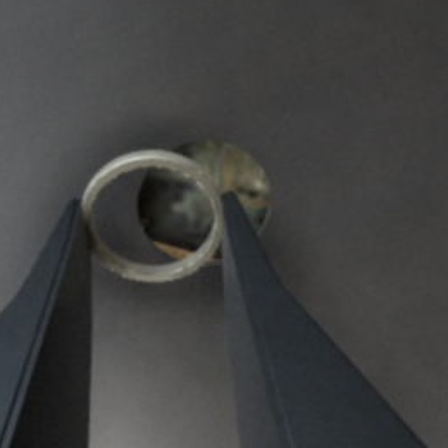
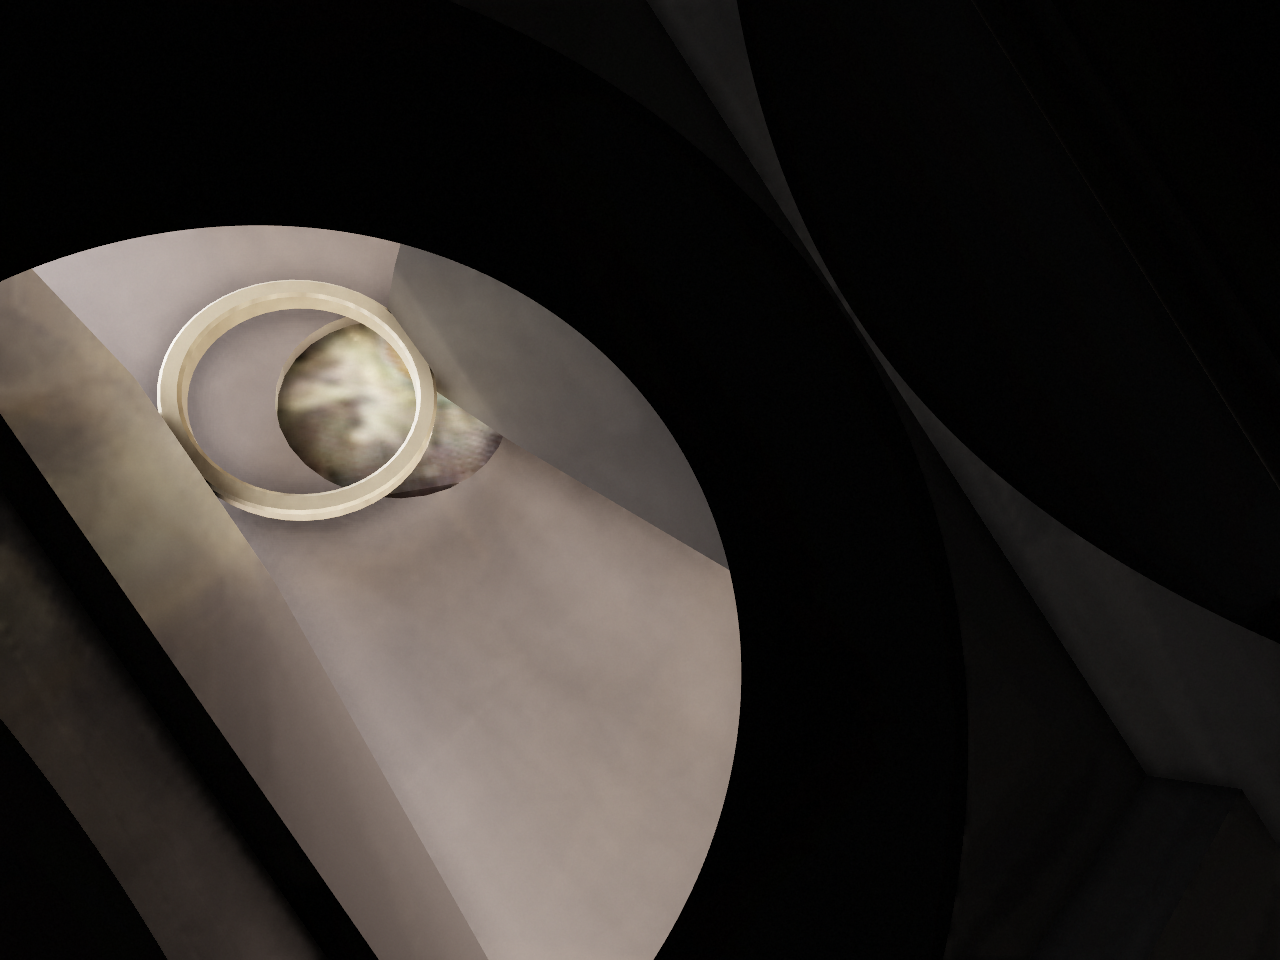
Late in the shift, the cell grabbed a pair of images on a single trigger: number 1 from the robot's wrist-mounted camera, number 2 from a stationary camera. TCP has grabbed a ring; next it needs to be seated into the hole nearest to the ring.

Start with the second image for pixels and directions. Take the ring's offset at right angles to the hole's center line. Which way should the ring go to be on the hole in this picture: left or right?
right
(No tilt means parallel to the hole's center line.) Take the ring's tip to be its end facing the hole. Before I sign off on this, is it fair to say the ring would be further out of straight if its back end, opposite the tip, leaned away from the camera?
No
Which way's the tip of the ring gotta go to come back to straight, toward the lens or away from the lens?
Toward
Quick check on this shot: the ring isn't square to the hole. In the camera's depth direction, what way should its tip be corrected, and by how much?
Toward the camera, 9°
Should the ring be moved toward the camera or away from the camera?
away from the camera
